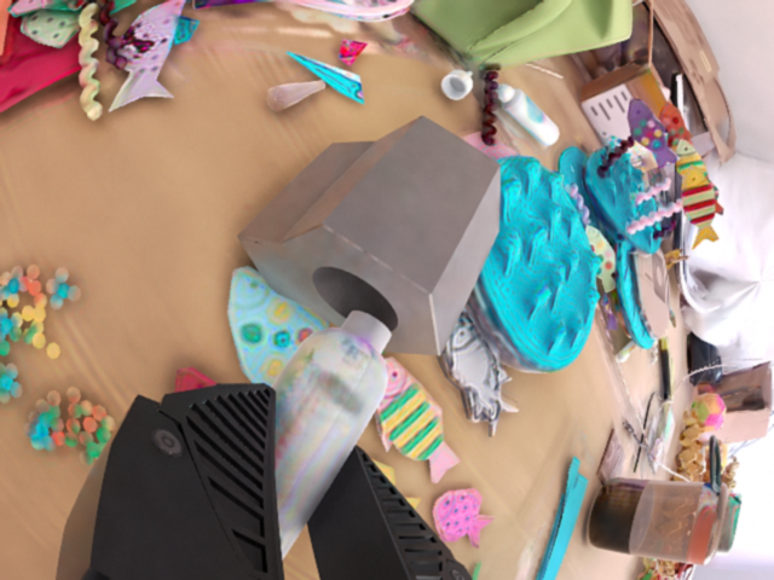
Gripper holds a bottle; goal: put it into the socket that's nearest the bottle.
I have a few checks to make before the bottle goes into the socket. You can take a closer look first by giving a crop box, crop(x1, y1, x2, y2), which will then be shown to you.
crop(230, 210, 530, 510)
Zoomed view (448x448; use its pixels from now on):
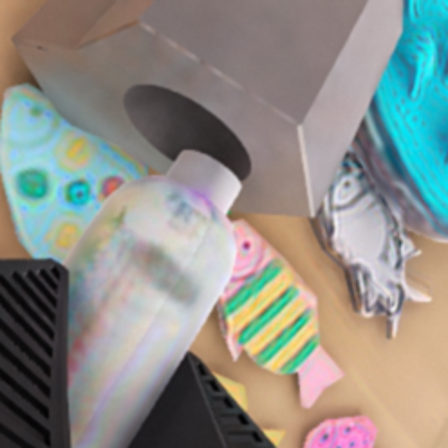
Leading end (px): (210, 171)
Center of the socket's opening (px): (185, 136)
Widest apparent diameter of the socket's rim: 149 px
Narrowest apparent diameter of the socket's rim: 62 px
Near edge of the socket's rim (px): (202, 105)
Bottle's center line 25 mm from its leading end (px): (150, 266)
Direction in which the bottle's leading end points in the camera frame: [0.49, -0.76, 0.44]
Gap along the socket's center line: 1.5 mm
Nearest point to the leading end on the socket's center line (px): (181, 142)
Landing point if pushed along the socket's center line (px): (213, 166)
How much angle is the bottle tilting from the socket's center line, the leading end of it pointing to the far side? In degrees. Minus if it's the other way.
-2.8
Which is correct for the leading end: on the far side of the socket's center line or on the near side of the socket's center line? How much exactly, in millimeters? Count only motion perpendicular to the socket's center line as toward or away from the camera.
4.8 mm to the far side
